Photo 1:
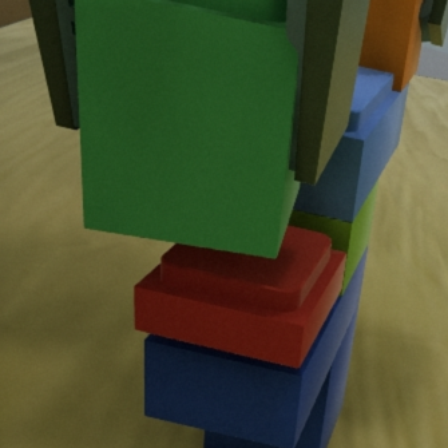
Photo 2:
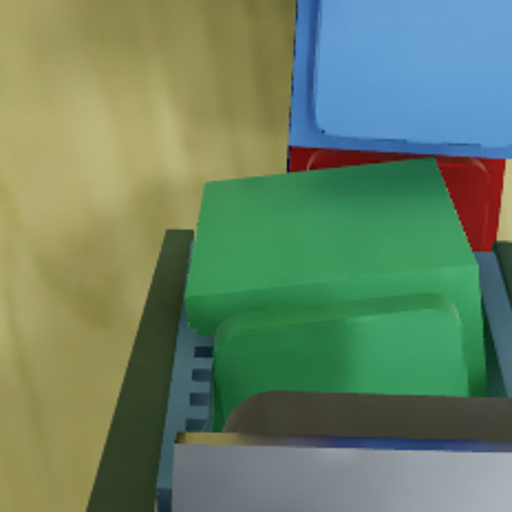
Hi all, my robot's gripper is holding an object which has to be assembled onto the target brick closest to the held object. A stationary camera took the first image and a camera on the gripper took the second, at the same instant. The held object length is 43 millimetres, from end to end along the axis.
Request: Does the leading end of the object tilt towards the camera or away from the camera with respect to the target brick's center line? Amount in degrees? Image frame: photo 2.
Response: Towards, 2°

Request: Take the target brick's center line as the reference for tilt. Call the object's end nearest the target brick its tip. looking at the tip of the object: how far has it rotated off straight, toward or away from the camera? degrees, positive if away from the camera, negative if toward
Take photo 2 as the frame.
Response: -2°

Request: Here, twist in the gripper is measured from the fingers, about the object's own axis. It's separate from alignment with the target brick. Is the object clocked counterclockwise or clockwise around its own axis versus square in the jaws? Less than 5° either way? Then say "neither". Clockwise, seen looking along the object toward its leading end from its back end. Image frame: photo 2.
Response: Counterclockwise

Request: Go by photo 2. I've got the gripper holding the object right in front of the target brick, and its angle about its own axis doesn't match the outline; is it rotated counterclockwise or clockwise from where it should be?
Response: It's rotated 10° counterclockwise from where it should be.

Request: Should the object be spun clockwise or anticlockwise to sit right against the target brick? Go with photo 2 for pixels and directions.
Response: clockwise
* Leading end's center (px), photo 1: [204, 205]
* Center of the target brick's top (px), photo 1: [252, 246]
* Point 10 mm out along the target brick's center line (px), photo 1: [256, 200]
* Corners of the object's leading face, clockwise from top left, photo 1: [145, 161], [299, 187], [276, 259], [82, 229]
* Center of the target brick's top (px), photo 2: [393, 248]
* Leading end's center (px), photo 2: [331, 276]
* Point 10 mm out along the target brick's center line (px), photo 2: [398, 273]
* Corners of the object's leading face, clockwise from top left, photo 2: [203, 181], [434, 156], [452, 366], [232, 390]
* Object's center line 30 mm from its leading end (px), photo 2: [341, 376]
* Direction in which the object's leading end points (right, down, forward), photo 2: [-0.03, -0.26, 0.97]
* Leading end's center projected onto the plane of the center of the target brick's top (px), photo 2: [330, 257]
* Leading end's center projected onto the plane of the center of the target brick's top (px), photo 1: [203, 240]
